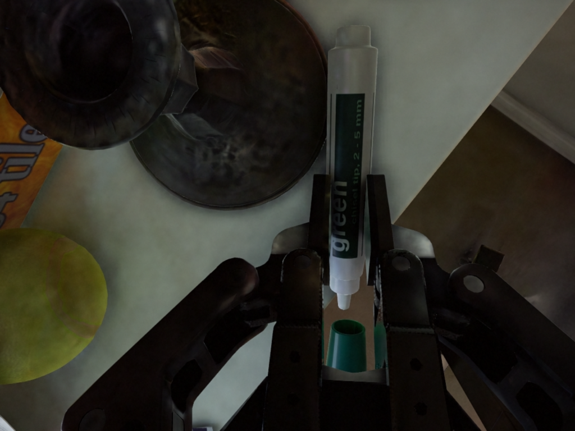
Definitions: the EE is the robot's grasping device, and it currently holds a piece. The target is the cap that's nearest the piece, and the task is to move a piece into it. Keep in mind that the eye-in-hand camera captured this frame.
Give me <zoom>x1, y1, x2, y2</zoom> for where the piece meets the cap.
<zoom>280, 230, 410, 360</zoom>
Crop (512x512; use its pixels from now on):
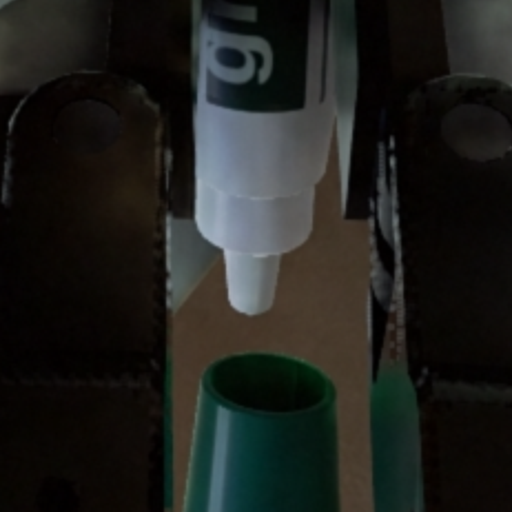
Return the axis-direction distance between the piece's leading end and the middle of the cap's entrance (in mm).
5 mm
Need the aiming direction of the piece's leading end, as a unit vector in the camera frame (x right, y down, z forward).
[0.03, 0.93, 0.36]
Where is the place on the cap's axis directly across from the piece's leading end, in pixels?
[270, 337]
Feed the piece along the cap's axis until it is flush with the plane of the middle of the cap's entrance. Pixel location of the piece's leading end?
[248, 359]
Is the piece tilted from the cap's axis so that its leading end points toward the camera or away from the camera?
Away
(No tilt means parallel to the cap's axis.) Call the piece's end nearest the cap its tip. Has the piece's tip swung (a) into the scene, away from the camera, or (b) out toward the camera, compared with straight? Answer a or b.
a
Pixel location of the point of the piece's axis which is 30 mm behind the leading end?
[258, 83]
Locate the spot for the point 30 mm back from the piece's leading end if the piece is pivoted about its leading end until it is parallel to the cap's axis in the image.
[262, 65]
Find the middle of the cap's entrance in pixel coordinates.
[268, 382]
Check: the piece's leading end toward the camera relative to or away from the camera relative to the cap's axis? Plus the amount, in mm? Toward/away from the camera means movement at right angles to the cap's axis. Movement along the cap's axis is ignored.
Away, 5 mm
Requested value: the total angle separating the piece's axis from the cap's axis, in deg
11 degrees
